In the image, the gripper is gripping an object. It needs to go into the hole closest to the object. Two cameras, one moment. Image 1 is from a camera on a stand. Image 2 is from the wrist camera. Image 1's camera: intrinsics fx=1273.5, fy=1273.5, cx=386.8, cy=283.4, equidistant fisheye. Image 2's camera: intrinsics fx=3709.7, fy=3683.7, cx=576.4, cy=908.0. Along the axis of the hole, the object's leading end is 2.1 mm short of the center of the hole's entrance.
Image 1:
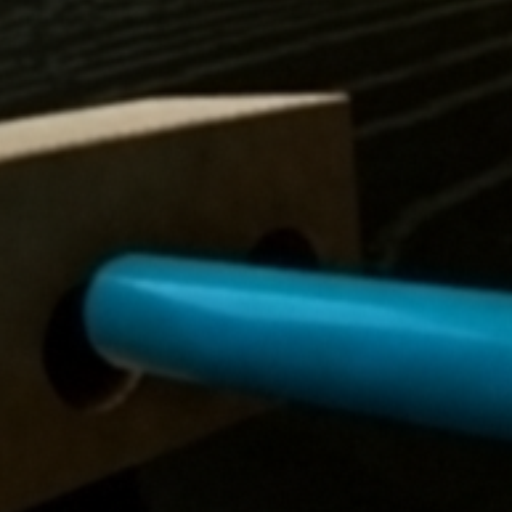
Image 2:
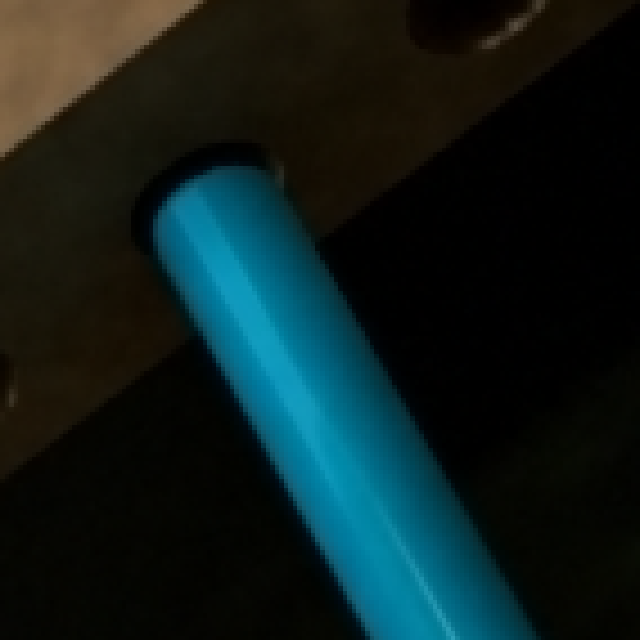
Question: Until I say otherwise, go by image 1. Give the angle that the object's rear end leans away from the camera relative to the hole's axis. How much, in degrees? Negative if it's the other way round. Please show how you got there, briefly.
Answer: Leading end at (120, 309)
20 mm back along its center line: (355, 344)
If it were straight, that would be at (356, 343)
The difference has a component of 0.5 px closer to the camera
At about 11.43 px/mm, that's 0.5 / 11.43 = 0.0 mm
Its rear end leans asin(0.0 / 20) = 0° that way
Final answer: 0
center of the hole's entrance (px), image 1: (97, 345)
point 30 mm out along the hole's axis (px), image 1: (470, 411)
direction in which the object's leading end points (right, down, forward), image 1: [-0.79, -0.08, 0.61]
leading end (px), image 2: (210, 204)
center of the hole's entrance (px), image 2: (207, 202)
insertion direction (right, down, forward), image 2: [-0.45, -0.80, 0.40]
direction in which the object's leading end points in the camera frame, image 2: [-0.45, -0.80, 0.40]
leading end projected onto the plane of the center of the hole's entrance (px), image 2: (193, 175)
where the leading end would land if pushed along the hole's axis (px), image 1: (99, 306)
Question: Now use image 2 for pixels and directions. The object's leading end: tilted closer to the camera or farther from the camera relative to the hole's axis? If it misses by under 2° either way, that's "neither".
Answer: neither
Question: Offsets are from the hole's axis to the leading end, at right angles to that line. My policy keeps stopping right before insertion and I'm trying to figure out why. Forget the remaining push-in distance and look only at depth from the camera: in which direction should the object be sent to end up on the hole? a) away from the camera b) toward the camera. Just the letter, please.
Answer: a
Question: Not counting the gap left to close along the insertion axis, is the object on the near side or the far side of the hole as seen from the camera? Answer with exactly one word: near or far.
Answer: near
